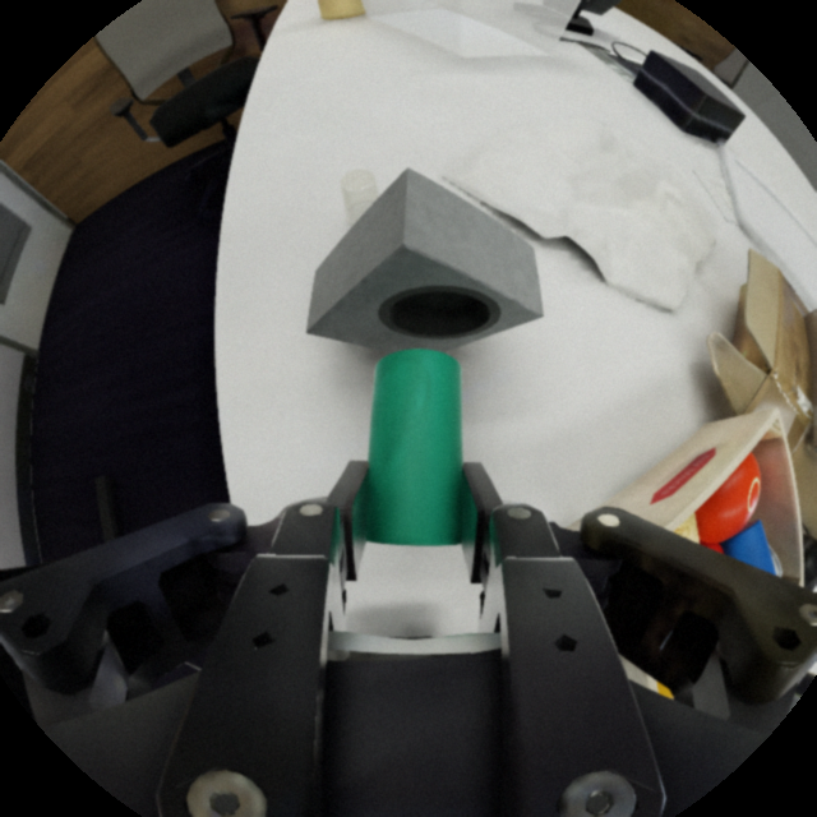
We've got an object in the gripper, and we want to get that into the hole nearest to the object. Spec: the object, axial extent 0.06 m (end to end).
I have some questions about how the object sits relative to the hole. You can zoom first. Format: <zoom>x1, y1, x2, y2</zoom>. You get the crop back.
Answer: <zoom>230, 210, 600, 580</zoom>
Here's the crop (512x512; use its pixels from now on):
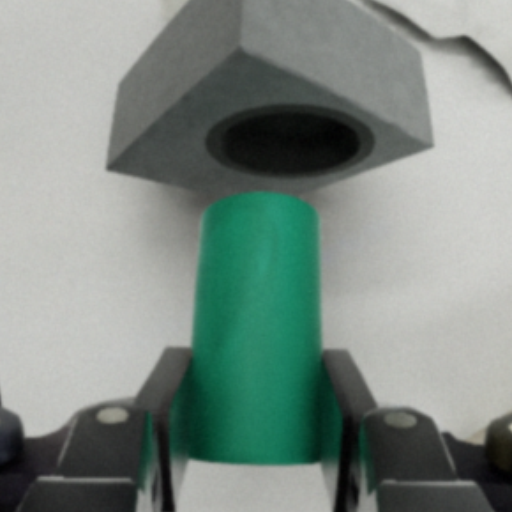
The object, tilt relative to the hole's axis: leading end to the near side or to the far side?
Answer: far side
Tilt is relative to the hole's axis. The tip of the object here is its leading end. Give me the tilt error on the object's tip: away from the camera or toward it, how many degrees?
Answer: Away from the camera, 10°
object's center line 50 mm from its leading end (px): [255, 418]
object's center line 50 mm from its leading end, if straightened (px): [255, 416]
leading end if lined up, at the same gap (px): [289, 214]
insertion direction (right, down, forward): [0.03, -0.98, 0.17]
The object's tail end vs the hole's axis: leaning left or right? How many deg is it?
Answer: 0°
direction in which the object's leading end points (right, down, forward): [0.03, -0.94, 0.35]
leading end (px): [260, 220]
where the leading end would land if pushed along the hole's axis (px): [262, 155]
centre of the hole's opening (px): [289, 147]
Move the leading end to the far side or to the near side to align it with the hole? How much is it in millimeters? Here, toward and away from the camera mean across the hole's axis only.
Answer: near side, 5 mm
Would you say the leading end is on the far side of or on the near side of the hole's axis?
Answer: far side
